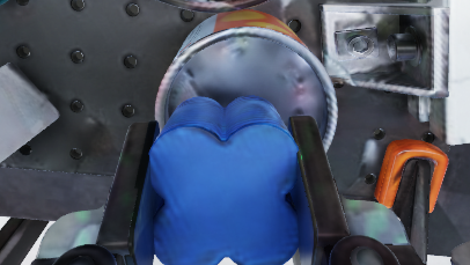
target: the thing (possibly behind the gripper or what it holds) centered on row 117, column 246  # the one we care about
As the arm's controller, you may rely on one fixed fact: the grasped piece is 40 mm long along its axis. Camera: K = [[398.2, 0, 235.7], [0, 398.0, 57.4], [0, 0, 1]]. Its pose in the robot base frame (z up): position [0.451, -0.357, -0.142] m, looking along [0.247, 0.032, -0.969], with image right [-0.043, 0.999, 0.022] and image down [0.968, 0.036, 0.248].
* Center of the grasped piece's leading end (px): [225, 149]
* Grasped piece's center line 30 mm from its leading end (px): [225, 183]
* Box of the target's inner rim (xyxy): [165, 37, 326, 189]
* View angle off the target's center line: 23°
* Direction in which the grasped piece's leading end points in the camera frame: [-0.02, -0.07, 1.00]
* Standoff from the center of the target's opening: 7.9 mm
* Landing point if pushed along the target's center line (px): [225, 139]
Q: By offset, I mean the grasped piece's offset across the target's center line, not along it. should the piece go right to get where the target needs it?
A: yes
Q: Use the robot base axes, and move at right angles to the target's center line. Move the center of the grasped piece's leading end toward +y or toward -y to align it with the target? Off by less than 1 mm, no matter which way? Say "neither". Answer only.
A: +y
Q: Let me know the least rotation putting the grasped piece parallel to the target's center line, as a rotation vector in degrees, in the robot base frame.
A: [0, 10, 0]
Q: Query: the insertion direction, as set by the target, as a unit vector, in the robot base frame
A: [0.00, 0.00, -1.00]
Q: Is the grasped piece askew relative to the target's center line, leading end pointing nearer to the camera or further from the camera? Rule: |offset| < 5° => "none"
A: Further
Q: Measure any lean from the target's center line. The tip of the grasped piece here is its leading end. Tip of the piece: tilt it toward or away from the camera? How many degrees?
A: Toward, 10°
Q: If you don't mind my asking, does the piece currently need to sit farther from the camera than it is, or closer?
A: closer
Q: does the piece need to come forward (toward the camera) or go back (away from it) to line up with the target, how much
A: forward, 7.9 mm
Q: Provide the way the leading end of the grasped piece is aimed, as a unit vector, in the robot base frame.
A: [0.18, 0.01, -0.98]
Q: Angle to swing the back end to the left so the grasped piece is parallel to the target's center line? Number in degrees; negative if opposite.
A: 1
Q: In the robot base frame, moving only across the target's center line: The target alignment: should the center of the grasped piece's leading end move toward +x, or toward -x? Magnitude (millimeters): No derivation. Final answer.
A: -x, 8.6 mm
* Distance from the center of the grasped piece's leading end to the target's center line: 11.0 mm
